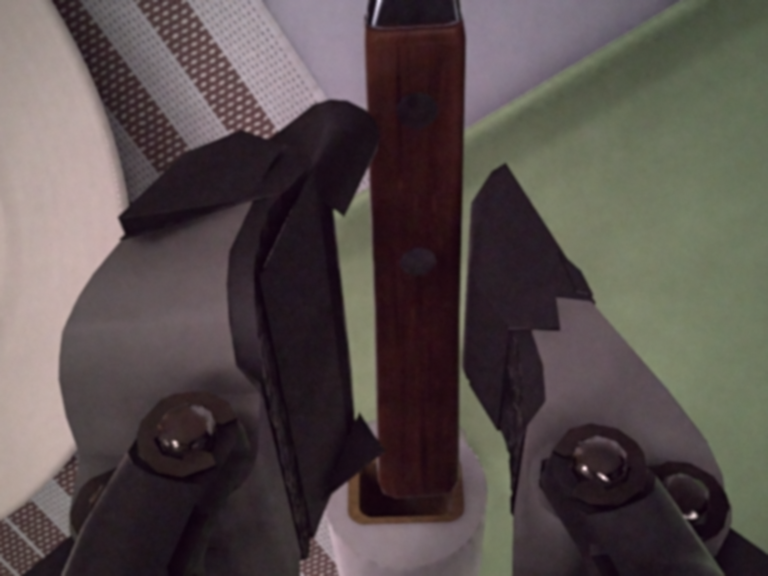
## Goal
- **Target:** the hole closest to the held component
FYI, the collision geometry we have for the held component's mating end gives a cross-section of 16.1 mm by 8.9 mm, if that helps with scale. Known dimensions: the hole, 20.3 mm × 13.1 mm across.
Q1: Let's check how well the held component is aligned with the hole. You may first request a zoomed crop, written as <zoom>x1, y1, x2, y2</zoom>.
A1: <zoom>190, 256, 510, 576</zoom>
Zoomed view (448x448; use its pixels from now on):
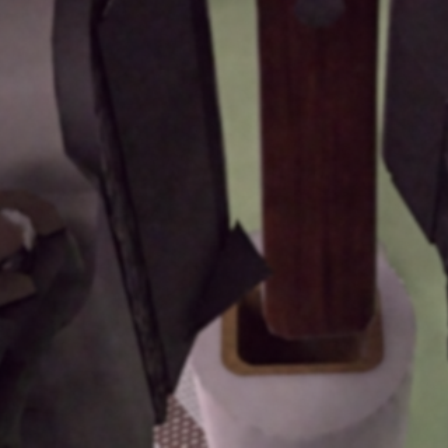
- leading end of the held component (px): (319, 316)
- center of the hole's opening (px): (301, 325)
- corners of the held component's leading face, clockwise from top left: (271, 295), (362, 289), (368, 337), (274, 343)
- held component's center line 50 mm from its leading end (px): (316, 62)
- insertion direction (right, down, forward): [0.04, 0.64, 0.77]
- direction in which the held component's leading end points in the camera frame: [0.03, 0.74, 0.67]
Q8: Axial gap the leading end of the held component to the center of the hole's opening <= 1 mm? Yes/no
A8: no
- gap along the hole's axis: 12.7 mm
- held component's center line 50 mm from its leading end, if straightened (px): (314, 109)
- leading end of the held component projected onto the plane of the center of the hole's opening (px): (320, 355)
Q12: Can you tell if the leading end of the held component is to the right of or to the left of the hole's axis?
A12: right
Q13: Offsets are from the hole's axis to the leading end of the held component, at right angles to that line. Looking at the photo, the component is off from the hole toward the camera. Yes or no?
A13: Yes
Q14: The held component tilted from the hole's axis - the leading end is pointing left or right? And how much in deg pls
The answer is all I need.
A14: left, 1°
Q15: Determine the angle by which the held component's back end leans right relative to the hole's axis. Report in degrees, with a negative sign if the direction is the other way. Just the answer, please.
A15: 1
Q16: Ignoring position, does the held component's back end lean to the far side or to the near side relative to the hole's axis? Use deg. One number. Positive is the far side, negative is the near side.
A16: 8
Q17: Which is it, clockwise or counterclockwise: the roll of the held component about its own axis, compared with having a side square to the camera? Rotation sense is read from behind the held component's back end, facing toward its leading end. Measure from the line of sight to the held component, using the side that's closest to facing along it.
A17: counterclockwise
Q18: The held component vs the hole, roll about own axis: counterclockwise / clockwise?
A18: counterclockwise
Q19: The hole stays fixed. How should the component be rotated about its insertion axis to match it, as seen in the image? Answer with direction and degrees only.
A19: clockwise 3 degrees
